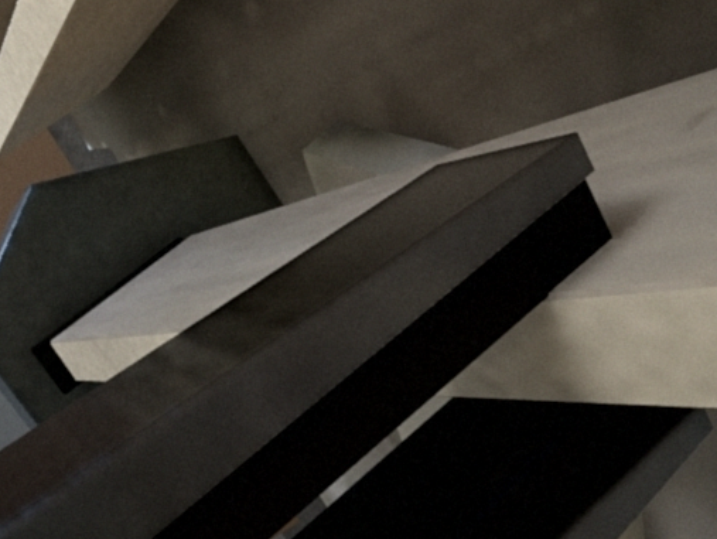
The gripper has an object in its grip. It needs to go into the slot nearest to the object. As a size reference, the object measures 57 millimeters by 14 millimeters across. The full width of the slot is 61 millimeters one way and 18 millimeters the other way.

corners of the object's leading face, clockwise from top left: [48, 342], [191, 234], [214, 272], [76, 381]
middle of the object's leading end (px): [136, 305]
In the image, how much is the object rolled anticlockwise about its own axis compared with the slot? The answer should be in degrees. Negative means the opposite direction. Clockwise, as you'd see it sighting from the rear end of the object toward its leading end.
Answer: -1.1
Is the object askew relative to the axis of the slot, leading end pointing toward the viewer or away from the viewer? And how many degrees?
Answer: toward, 8.5 degrees
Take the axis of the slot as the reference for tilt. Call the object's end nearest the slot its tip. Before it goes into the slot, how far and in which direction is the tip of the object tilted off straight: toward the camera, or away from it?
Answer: 8.5° toward the camera
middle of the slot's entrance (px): [124, 313]
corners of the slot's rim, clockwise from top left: [29, 349], [180, 235], [211, 280], [64, 395]
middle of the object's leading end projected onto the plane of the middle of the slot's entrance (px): [123, 308]
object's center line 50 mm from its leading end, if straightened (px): [193, 292]
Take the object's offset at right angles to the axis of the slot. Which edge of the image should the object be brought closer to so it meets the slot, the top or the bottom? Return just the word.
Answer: bottom
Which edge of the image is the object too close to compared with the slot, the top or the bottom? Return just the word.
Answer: top
